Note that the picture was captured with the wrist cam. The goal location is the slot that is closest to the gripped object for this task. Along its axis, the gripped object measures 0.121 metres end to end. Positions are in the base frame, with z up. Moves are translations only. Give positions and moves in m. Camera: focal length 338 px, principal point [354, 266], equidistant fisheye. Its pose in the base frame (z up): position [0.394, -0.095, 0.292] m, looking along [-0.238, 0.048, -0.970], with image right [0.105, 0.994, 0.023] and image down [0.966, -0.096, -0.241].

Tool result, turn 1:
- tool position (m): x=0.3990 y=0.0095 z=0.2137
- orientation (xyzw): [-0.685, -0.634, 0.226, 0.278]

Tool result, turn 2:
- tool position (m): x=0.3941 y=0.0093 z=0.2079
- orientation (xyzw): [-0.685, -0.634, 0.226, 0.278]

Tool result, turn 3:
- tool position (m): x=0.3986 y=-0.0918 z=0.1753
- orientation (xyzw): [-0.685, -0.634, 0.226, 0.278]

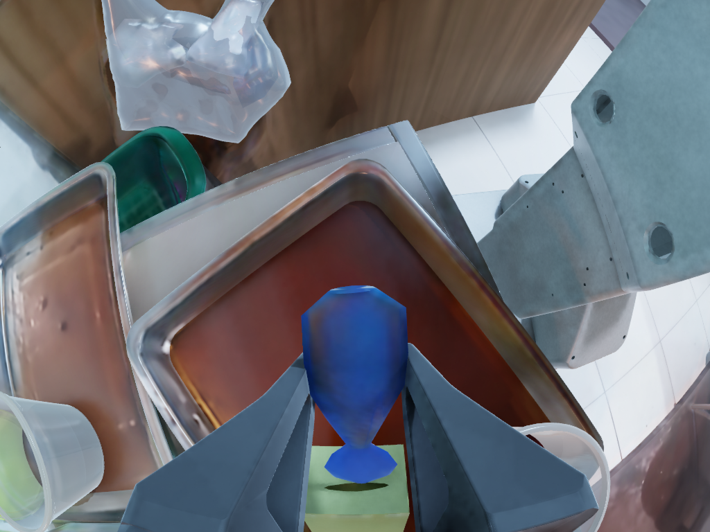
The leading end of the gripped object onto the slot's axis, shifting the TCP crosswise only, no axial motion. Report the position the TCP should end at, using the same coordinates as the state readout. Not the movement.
x=0.3962 y=-0.0948 z=0.1730

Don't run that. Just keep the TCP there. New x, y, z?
x=0.3986 y=-0.0918 z=0.1753

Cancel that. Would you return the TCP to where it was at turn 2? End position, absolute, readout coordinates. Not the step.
x=0.3941 y=0.0093 z=0.2079
